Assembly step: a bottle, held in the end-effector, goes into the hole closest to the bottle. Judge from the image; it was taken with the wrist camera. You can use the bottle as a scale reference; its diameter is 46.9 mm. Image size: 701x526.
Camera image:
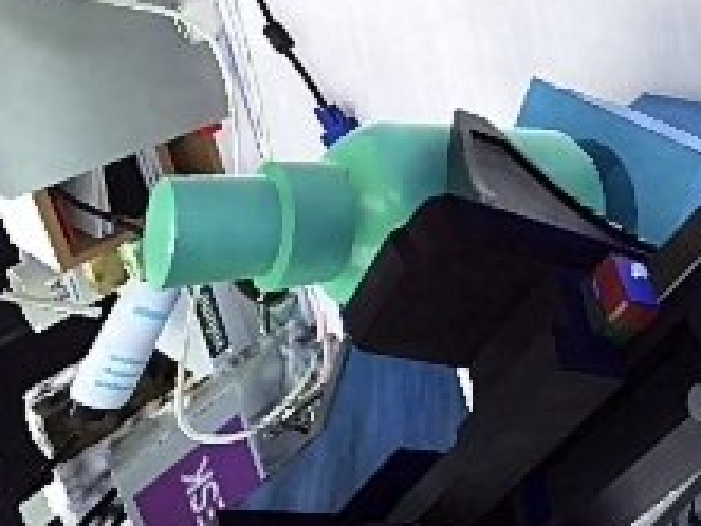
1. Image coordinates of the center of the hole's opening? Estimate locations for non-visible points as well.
[574, 217]
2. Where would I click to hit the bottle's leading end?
[548, 203]
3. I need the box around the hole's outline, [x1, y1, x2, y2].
[523, 138, 637, 303]
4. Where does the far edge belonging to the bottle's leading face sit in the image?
[499, 197]
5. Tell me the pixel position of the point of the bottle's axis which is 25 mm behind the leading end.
[490, 207]
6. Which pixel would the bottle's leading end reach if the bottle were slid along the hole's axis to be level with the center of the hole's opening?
[575, 207]
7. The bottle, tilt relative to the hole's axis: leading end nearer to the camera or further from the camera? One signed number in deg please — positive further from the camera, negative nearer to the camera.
7
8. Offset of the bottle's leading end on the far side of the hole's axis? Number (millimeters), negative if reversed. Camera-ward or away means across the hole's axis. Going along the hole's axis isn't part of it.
0.1
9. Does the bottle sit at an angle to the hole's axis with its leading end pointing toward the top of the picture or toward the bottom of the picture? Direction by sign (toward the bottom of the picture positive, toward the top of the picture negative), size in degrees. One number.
-9
